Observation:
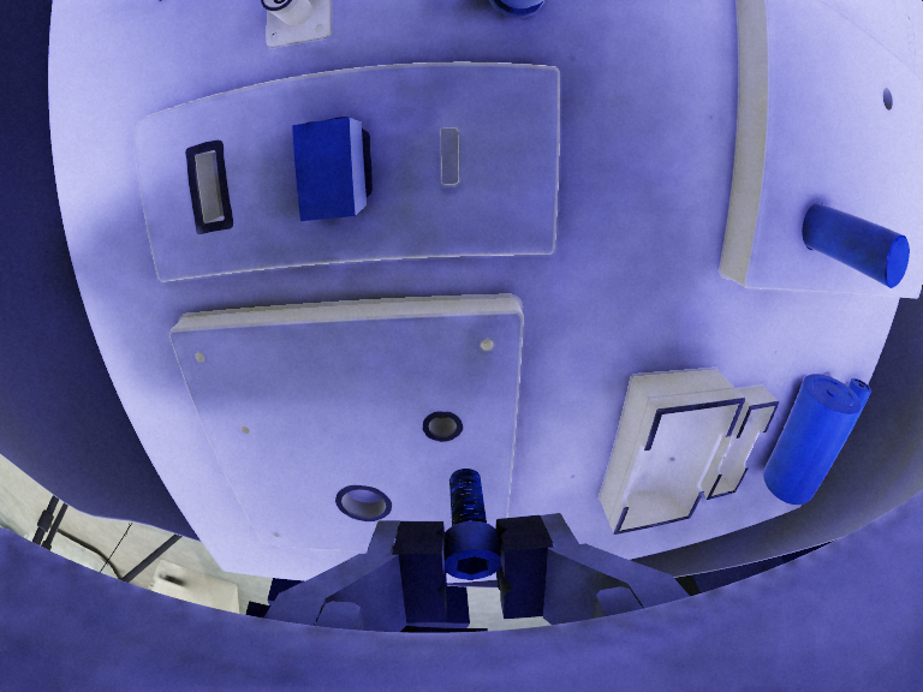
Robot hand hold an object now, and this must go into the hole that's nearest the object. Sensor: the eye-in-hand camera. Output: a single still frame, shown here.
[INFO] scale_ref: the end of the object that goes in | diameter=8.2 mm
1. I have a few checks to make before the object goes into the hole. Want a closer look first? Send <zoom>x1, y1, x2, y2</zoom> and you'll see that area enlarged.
<zoom>340, 290, 630, 580</zoom>
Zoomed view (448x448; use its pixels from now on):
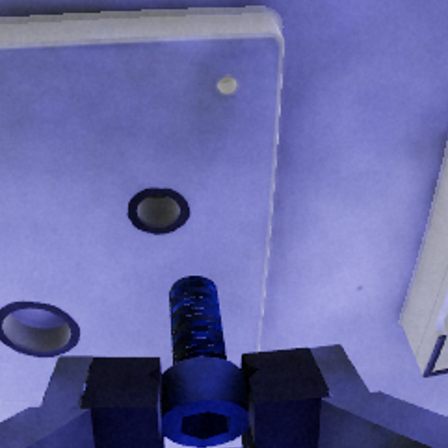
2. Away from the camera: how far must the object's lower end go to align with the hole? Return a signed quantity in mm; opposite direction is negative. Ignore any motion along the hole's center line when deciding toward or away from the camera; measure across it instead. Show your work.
Leading end at (192, 290), hole at (158, 211)
Gap along the axis ≈ 26.3 mm
Pushed straight in, it lands at (183, 197)
Its miss has a component of 12.7 px towards the camera
Scale that way ≈ 3.77 px/mm
Offset = 12.7 / 3.77 = 3.4 mm
Final answer: 3.4
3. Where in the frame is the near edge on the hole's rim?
(157, 195)
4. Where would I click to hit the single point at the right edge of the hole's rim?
(179, 210)
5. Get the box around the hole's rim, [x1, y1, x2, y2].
[137, 195, 179, 227]
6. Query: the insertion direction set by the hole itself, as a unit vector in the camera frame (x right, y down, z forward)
[-0.06, -0.47, 0.88]
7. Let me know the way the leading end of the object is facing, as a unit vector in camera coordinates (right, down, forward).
[-0.05, -0.43, 0.90]
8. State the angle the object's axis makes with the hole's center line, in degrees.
2
